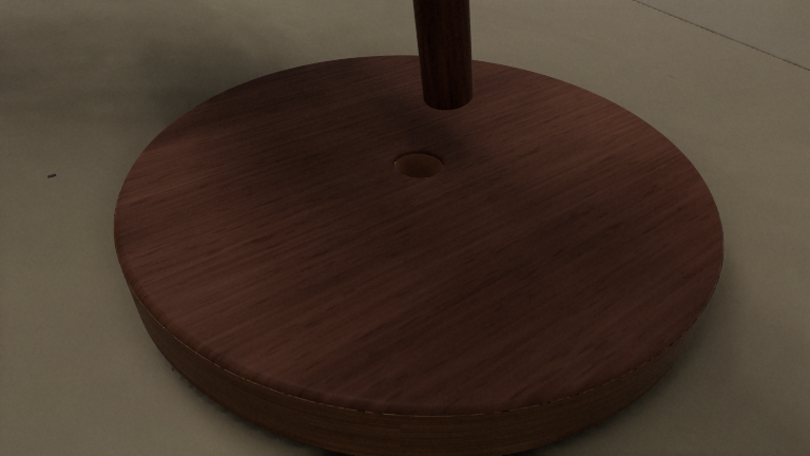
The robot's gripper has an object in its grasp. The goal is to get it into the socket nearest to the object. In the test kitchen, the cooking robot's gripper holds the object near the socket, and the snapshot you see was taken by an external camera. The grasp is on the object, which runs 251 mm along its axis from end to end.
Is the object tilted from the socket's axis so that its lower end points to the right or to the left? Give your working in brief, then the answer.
Lower end at (448, 98)
20 mm back along its center line: (442, 16)
If it were straight, that would be at (454, 13)
The difference has a component of 12.7 px to the left
At about 4.59 px/mm, that's 12.7 / 4.59 = 2.8 mm
Its rear end leans asin(2.8 / 20) = 8° that way, so its lower end points to the right
Final answer: right
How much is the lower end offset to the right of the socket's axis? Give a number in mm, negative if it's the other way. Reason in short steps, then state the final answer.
Lower end at (448, 98), socket at (418, 163)
Gap along the axis ≈ 17.1 mm
Pushed straight in, it lands at (443, 159)
Its miss has a component of 24.8 px to the right
Scale that way ≈ 3.88 px/mm
Offset = 24.8 / 3.88 = 6.4 mm
Final answer: 6.4
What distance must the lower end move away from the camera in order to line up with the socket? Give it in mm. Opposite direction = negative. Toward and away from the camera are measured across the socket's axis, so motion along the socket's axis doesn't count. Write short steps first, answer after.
Lower end at (448, 98), socket at (418, 163)
Gap along the axis ≈ 17.1 mm
Pushed straight in, it lands at (443, 159)
Its miss has a component of 5.3 px further from the camera
Scale that way ≈ 2.06 px/mm
Offset = 5.3 / 2.06 = 2.6 mm
Final answer: -2.6
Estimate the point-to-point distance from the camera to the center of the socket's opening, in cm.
14.7 cm
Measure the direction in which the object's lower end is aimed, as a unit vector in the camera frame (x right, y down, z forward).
[0.12, 0.73, 0.67]
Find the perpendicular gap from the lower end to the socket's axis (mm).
6.9 mm
